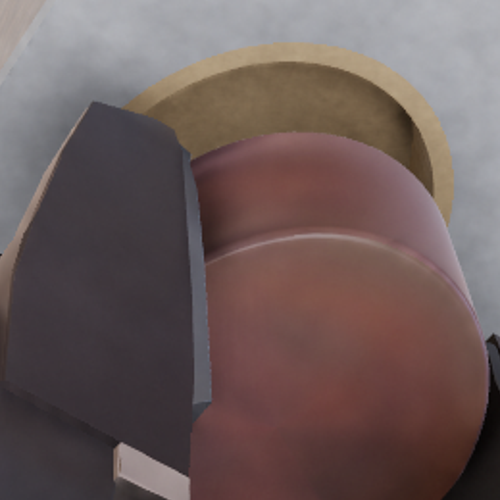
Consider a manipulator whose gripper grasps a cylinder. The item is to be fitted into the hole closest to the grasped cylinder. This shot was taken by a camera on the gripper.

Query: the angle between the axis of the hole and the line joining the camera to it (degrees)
37 degrees

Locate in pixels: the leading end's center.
[260, 311]

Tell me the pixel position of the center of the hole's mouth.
[246, 234]

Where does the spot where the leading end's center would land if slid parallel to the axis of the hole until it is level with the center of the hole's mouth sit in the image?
[246, 237]

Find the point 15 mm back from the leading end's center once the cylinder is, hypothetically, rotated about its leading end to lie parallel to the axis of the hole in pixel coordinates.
[281, 422]

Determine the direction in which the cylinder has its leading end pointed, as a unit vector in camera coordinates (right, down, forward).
[-0.01, -0.36, 0.93]

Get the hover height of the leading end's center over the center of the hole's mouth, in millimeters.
11.6 mm

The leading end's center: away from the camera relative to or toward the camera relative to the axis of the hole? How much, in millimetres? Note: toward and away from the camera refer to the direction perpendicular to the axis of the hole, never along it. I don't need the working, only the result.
Away, 0.4 mm

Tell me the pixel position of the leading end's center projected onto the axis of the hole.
[260, 308]

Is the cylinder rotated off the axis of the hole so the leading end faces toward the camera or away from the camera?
Away

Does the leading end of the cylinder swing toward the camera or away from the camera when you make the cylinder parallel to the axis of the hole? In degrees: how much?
Toward, 5 degrees

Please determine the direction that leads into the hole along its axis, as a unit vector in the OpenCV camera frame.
[-0.05, -0.44, 0.90]
